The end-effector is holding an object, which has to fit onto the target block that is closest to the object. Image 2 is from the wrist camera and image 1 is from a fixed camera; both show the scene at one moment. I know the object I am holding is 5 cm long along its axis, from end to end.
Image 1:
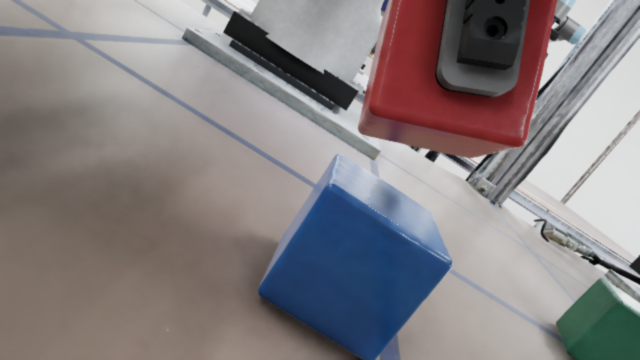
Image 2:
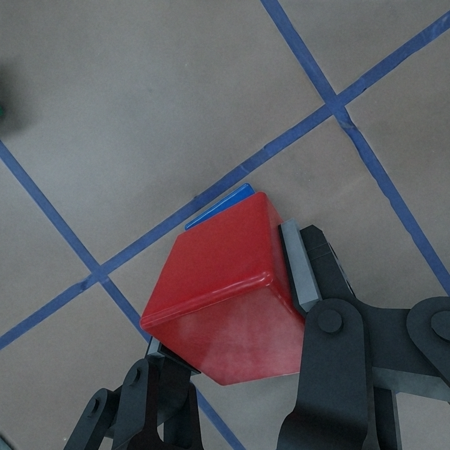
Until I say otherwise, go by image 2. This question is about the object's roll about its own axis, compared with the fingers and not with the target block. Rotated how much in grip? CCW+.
-2°

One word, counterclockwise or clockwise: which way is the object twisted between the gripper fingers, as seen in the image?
clockwise

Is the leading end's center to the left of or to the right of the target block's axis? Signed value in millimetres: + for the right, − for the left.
2.4

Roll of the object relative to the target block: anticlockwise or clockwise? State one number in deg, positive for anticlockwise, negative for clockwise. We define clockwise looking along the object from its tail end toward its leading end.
-2

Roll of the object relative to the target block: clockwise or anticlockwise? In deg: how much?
Clockwise, 2°

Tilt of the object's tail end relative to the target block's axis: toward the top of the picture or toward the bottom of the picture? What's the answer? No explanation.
Down

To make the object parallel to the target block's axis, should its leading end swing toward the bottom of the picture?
Yes

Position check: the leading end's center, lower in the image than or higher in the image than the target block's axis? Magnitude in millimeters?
Lower, 0.1 mm

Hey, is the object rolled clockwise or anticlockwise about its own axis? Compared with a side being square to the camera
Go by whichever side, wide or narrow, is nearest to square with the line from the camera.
Anticlockwise
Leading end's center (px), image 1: (428, 140)
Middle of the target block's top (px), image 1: (389, 198)
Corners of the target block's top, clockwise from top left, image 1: (338, 150), (433, 210), (456, 262), (329, 182)
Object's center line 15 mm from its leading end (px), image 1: (437, 99)
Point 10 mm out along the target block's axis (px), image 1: (404, 177)
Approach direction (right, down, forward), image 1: [-0.52, 0.80, 0.29]
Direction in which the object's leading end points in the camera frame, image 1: [-0.22, 0.98, -0.02]
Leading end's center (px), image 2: (243, 248)
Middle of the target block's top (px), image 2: (237, 238)
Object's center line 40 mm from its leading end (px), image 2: (240, 320)
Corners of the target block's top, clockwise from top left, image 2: (182, 228), (247, 182), (292, 248), (227, 290)
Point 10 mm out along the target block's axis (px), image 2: (237, 241)
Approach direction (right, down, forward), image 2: [0.03, -0.13, 0.99]
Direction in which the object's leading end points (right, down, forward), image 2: [0.10, -0.56, 0.82]
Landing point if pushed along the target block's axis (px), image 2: (241, 238)
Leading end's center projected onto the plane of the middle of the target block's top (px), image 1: (386, 198)

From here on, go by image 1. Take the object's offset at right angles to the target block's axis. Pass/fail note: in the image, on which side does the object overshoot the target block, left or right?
Left

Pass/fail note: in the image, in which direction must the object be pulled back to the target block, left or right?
Right
